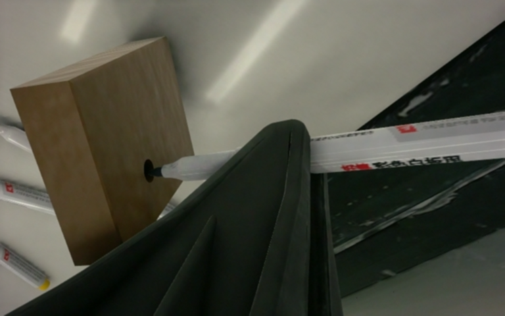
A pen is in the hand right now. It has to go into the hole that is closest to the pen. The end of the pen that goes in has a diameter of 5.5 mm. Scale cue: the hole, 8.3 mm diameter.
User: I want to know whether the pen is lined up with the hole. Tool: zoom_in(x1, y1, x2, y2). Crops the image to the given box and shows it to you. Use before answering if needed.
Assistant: zoom_in(120, 120, 240, 240)
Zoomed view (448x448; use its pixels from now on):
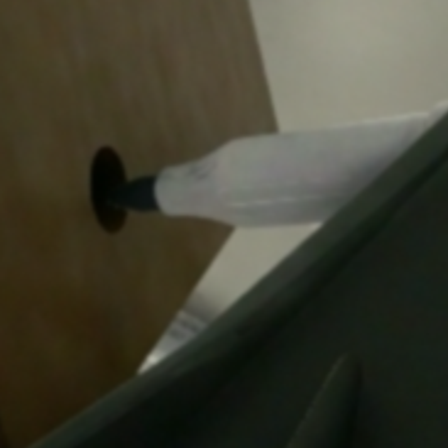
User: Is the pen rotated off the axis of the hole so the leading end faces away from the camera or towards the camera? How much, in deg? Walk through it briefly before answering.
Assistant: If it were straight, the pen would be seen about 65° from end-on
It's seen about 51° from end-on
Its tail end leans 65 - 51 = 14° towards the camera, so its leading end points away from the camera
=> 14 degrees away
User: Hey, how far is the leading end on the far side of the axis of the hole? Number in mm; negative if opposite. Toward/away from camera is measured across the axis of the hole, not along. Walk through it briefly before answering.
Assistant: Leading end at (109, 198), hole at (109, 189)
Gap along the axis ≈ 1.1 mm
Pushed straight in, it lands at (97, 199)
Its miss has a component of 12.7 px towards the camera
Scale that way ≈ 4.65 px/mm
Offset = 12.7 / 4.65 = 2.7 mm
=> -2.7
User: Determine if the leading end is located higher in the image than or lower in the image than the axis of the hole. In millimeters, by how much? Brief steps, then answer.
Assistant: Leading end at (109, 198), hole at (109, 189)
Gap along the axis ≈ 1.1 mm
Pushed straight in, it lands at (97, 199)
Its miss has a component of 8.2 px down in the image
Scale that way ≈ 10.74 px/mm
Offset = 8.2 / 10.74 = 0.8 mm
=> 0.8 mm lower
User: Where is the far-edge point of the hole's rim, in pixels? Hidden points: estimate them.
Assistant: (128, 188)
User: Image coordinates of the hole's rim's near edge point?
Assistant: (90, 191)
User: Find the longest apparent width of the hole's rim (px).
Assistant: 88
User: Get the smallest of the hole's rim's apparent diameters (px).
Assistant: 38
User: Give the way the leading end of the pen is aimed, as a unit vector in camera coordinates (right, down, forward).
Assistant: [-0.89, 0.10, 0.45]
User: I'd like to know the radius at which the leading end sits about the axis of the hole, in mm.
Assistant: 2.8
